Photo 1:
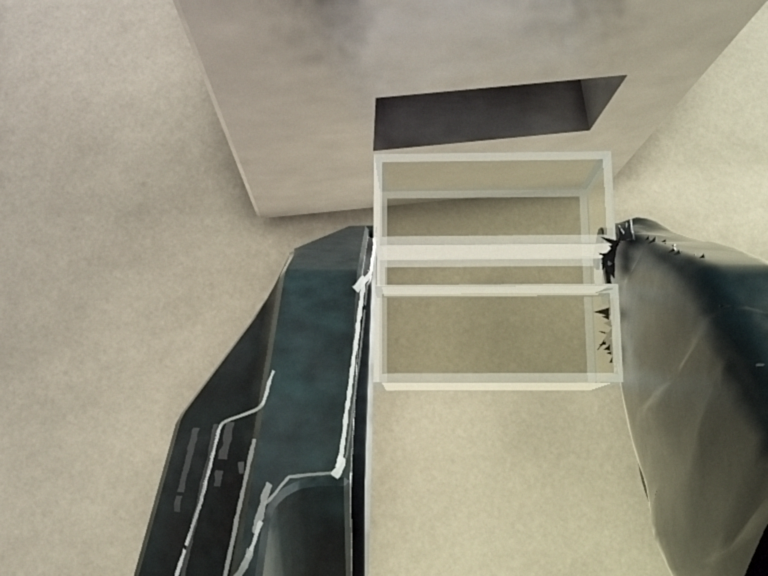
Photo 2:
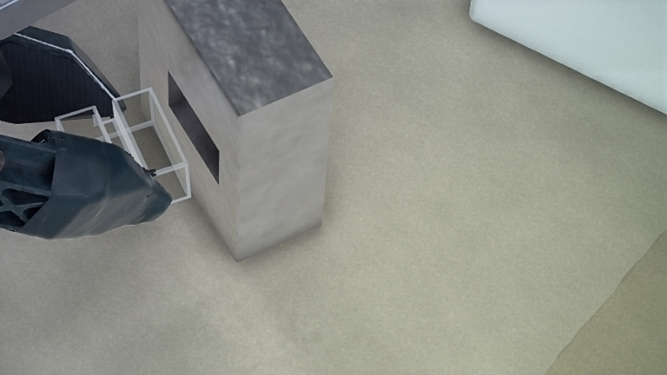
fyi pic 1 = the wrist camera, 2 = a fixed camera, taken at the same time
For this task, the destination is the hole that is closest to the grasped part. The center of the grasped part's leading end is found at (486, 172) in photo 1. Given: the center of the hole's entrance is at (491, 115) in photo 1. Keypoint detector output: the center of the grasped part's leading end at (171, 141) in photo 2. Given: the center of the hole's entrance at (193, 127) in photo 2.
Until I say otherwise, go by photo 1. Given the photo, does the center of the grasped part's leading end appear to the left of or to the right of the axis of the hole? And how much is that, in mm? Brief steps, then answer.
Leading end at (486, 172), hole at (491, 115)
Gap along the axis ≈ 6.3 mm
Pushed straight in, it lands at (480, 128)
Its miss has a component of 13.2 px to the left
Scale that way ≈ 7.75 px/mm
Offset = 13.2 / 7.75 = 1.7 mm
So: 1.7 mm left
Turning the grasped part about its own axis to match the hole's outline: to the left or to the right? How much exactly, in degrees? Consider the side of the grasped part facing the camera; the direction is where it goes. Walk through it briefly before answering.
Across its leading end, its midline runs from (377, 174) to (597, 171)
Matched to the hole, that would run from (377, 171) to (595, 174)
So it's rolled about 4° to the left
So: 4° right
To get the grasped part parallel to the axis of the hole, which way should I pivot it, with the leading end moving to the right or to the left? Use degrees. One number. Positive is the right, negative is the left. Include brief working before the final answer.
Leading end at (486, 172)
20 mm back along its center line: (490, 323)
If it were straight, that would be at (509, 322)
The difference has a component of 18.9 px to the left
At about 7.99 px/mm, that's 18.9 / 7.99 = 2.4 mm
Its rear end leans asin(2.4 / 20) = 7° that way, so its leading end points to the right
So: -7
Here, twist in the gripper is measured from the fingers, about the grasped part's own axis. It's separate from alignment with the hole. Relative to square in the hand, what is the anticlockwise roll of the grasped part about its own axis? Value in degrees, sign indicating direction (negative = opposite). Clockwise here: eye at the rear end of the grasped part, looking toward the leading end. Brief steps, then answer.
Across its leading end, its midline runs from (377, 174) to (597, 171)
Square in the fingers, that would run from (377, 172) to (596, 173)
So it's rolled about 3° anticlockwise
So: +3
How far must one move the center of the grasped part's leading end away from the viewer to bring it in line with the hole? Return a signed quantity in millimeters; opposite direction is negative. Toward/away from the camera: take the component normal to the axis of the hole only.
-3.5
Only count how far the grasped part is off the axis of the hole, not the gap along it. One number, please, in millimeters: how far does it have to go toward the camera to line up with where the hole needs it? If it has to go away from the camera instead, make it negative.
+3.5 mm
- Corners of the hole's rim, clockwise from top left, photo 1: (375, 97), (628, 74), (589, 130), (372, 151)
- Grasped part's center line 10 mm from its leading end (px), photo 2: (136, 153)
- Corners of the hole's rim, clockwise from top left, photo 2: (167, 69), (219, 151), (219, 185), (168, 105)
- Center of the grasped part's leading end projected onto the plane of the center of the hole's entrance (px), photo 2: (191, 133)
